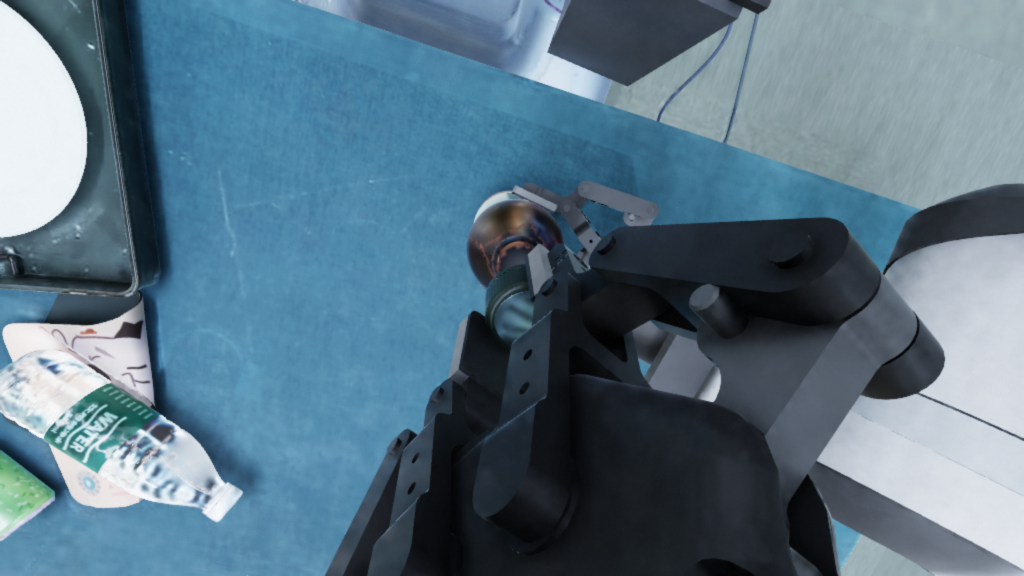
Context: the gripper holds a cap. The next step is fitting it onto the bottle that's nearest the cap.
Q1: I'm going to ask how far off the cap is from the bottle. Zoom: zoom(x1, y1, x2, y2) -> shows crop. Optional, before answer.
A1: zoom(440, 190, 600, 350)
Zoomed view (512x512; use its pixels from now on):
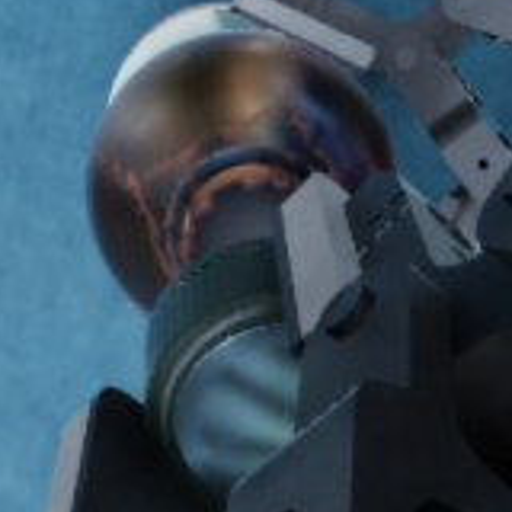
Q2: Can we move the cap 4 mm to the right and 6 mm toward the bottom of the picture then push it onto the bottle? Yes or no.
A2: No. Tilt the cap's back end 2.8 degrees to the left and 13.8 degrees toward the top of the picture, pivoting on its leading end. Then make that move, and push it straight on.
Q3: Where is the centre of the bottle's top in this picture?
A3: (257, 249)
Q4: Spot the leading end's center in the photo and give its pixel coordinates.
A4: (265, 344)
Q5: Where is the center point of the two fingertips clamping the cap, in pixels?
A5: (257, 377)
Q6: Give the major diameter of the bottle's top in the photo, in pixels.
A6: 146 px
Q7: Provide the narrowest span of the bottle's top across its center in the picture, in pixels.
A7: 141 px
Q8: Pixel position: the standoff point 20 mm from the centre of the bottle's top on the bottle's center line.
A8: (264, 276)
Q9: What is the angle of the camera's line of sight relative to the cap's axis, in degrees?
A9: 30.9 degrees
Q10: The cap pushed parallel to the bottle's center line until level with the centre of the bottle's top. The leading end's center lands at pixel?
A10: (235, 214)
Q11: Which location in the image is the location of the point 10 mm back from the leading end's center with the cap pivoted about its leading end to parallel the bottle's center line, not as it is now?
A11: (271, 369)
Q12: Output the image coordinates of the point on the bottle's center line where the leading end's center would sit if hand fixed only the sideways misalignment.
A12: (297, 394)
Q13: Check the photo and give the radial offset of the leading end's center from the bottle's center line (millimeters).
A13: 7 mm
